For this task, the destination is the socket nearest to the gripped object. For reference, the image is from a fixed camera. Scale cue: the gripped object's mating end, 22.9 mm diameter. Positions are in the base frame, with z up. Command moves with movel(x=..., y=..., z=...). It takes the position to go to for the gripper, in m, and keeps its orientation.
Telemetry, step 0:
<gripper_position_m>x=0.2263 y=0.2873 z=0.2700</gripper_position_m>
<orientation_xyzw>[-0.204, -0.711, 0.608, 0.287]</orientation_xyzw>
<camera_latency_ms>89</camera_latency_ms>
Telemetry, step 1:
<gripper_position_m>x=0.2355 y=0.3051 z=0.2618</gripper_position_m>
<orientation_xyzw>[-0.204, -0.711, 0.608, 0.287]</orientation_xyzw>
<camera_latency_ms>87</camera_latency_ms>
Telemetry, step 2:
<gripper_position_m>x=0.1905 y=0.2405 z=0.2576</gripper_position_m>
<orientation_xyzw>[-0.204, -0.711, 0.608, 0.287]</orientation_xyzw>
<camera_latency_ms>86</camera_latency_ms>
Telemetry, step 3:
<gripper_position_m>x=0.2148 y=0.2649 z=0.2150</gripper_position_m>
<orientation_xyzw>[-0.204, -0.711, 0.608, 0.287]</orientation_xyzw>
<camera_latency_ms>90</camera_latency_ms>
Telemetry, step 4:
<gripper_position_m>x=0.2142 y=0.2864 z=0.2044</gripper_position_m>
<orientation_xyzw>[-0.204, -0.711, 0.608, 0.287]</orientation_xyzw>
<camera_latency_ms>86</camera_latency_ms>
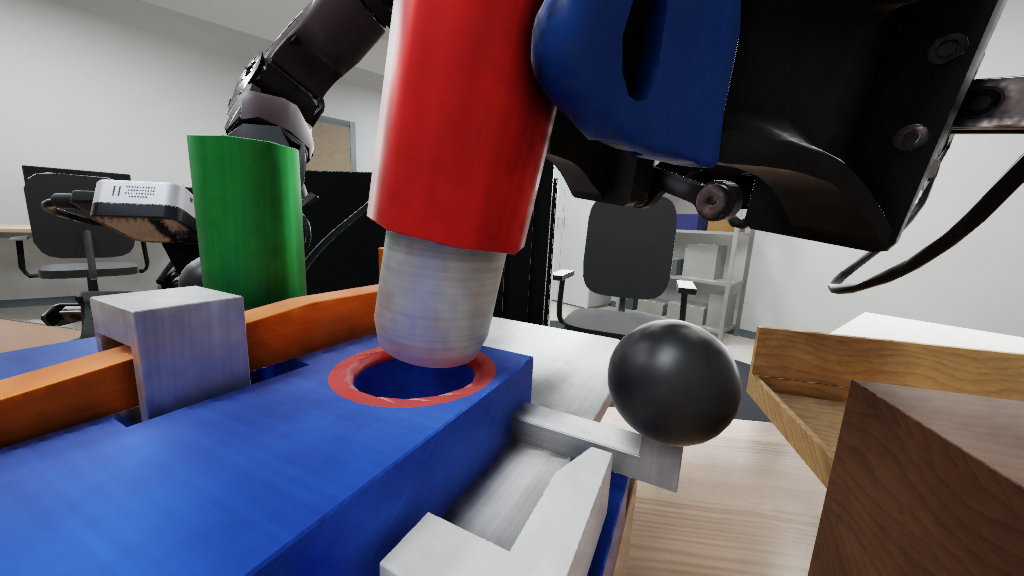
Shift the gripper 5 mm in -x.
movel(x=0.2092, y=0.2864, z=0.2044)
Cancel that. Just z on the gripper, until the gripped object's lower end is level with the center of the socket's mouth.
movel(x=0.2142, y=0.2864, z=0.1994)
